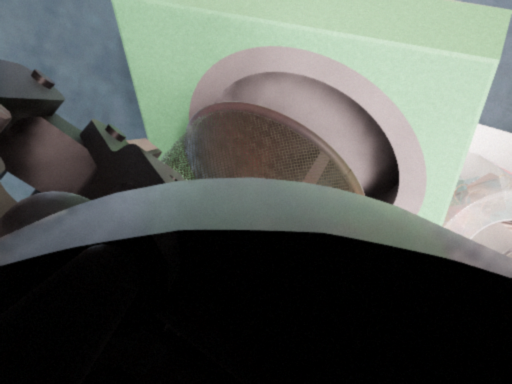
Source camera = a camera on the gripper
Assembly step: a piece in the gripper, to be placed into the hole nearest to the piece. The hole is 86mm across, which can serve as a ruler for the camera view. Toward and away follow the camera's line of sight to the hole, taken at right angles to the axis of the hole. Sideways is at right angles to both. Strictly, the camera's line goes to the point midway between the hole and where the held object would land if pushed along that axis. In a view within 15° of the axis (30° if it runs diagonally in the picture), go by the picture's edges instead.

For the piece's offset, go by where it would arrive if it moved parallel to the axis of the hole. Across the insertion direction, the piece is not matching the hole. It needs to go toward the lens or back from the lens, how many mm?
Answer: Toward the lens, 3.5 mm.
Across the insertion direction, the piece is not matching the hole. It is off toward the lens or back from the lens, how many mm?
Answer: Back from the lens, 3.5 mm.
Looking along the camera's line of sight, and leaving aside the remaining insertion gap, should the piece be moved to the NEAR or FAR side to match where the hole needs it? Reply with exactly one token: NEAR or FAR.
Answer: NEAR
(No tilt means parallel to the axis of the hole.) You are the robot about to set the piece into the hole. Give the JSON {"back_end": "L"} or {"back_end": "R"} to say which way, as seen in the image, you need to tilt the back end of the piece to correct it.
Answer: {"back_end": "R"}
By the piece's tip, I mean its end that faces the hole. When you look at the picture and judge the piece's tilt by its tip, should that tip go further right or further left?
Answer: The tip should go further left.
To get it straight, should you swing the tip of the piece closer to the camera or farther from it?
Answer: farther
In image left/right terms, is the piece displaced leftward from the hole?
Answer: Yes
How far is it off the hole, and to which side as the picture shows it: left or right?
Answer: 3.9 mm to the left
